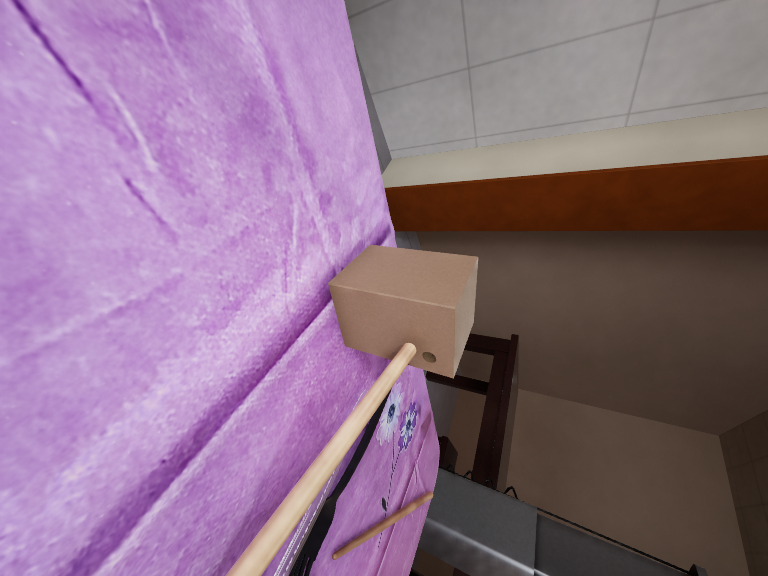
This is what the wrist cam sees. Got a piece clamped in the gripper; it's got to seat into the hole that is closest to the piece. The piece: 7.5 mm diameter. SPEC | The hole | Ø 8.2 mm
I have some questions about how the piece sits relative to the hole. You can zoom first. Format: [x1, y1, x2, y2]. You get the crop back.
[370, 300, 470, 400]
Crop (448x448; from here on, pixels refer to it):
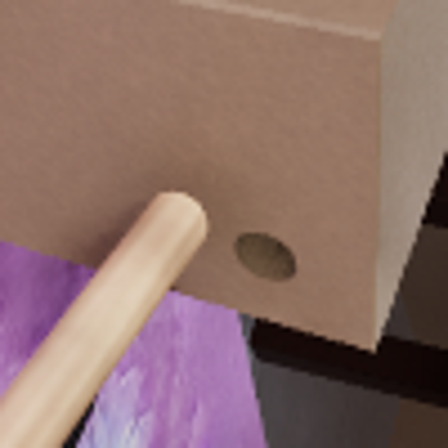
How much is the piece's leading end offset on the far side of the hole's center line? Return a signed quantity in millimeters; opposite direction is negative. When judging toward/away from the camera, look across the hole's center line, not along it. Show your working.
Leading end at (181, 215), hole at (265, 257)
Gap along the axis ≈ 4.3 mm
Pushed straight in, it lands at (194, 191)
Its miss has a component of 23.7 px towards the camera
Scale that way ≈ 5.09 px/mm
Offset = 23.7 / 5.09 = 4.7 mm
=> -4.7
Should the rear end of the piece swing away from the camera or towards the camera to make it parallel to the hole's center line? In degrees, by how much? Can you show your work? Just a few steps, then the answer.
If it were straight, the piece would be seen about 51° from end-on
It's seen about 44° from end-on
Its rear end leans 51 - 44 = 7° towards the camera, so its leading end points away from the camera
=> away, 7 deg
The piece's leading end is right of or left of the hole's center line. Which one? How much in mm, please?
left, 11.4 mm
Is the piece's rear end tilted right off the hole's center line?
no
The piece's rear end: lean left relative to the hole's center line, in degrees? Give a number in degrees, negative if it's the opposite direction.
5
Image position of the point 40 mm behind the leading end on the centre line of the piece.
(15, 442)
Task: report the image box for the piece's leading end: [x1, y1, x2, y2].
[153, 189, 209, 241]
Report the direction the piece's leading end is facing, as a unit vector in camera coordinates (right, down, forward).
[0.48, -0.40, 0.78]
